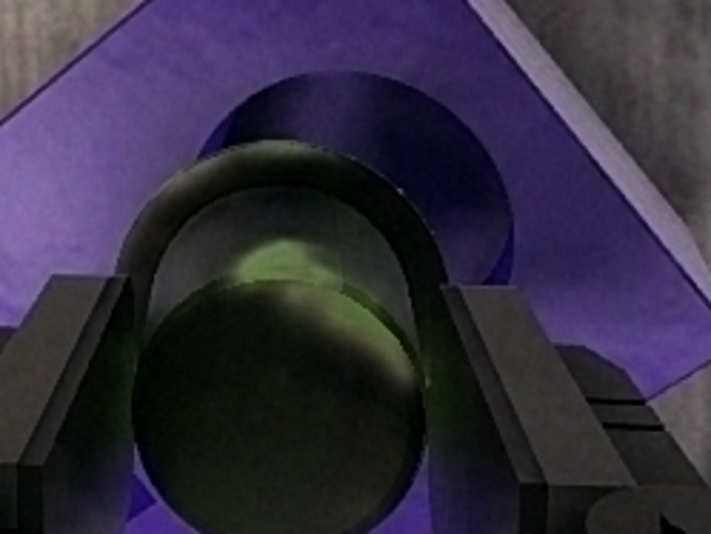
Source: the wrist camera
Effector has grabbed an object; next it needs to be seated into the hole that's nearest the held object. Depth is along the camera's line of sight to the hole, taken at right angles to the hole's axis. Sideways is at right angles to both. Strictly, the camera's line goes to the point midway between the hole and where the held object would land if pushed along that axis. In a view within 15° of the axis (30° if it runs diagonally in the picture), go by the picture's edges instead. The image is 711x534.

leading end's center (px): (279, 305)
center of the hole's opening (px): (343, 233)
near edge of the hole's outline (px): (411, 86)
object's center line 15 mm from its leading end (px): (279, 359)
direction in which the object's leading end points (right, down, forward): [0.06, -0.07, 1.00]
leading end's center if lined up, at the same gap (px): (326, 274)
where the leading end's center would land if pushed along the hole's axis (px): (300, 262)

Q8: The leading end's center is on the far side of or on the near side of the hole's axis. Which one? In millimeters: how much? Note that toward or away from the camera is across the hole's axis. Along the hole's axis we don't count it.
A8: 5.3 mm to the far side

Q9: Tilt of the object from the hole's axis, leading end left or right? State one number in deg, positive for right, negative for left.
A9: -8

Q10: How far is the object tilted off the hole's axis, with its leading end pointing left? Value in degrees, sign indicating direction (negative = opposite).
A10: 8

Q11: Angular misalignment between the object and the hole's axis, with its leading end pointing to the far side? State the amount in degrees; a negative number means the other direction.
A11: 7

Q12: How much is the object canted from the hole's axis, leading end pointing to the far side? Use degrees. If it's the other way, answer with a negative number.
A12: 7
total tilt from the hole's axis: 11 degrees
